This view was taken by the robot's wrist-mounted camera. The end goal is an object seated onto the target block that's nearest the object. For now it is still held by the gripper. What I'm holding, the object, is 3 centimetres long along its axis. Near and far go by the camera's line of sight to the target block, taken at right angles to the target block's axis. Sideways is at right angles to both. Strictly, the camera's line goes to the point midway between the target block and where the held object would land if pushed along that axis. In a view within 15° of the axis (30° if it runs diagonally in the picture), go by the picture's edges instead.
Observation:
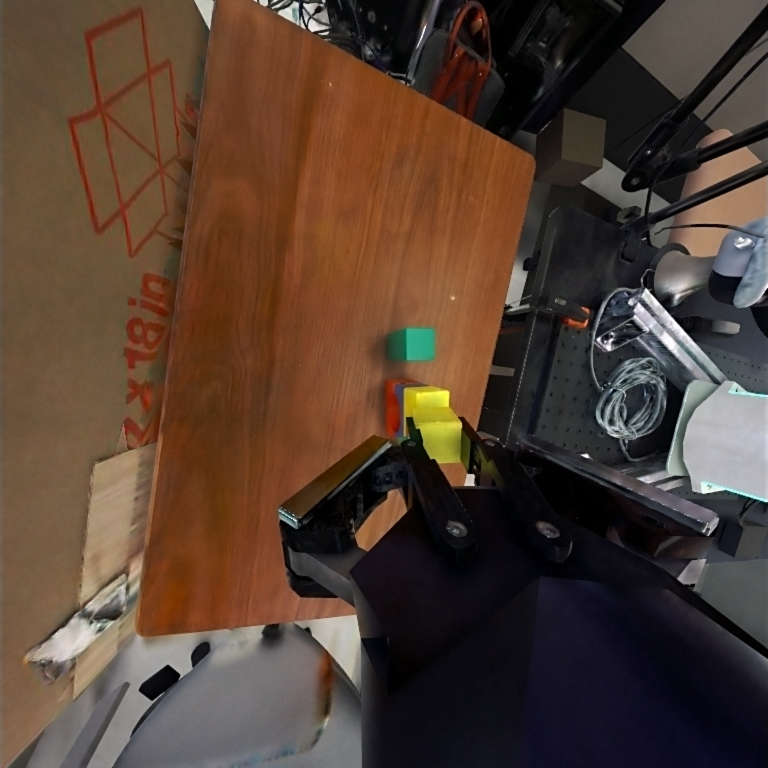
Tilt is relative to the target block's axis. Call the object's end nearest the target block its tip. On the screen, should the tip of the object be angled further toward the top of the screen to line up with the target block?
No
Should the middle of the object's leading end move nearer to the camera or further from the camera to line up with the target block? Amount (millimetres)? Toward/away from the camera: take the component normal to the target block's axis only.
further, 8.1 mm
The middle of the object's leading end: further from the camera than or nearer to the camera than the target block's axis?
nearer
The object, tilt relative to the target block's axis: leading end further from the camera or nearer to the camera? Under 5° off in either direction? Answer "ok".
further
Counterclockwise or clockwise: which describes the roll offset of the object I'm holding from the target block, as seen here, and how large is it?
Counterclockwise, 4°.
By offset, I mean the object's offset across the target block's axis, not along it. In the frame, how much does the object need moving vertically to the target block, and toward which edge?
1.8 mm, toward the bottom edge
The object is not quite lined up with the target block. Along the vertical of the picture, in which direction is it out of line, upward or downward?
Upward
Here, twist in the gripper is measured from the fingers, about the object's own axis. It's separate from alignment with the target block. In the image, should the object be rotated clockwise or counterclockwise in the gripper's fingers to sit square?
clockwise
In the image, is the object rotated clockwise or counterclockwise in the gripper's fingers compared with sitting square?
counterclockwise
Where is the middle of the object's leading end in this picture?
(430, 424)
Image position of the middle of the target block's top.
(432, 429)
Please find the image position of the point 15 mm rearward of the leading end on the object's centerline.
(434, 433)
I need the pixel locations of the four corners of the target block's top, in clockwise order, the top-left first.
(416, 392), (450, 390), (448, 462), (415, 467)
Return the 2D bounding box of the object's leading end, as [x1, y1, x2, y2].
[410, 405, 450, 443]
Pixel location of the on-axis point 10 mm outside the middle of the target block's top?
(439, 433)
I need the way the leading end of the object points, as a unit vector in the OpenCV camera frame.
[0.01, -0.22, 0.97]
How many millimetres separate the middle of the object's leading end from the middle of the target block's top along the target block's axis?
7.6 mm
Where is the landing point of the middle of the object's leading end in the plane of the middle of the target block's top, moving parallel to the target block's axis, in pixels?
(426, 422)
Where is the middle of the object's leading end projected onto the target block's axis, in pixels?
(437, 432)
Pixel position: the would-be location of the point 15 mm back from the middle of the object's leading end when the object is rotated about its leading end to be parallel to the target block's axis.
(440, 431)
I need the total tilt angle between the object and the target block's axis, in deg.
17°
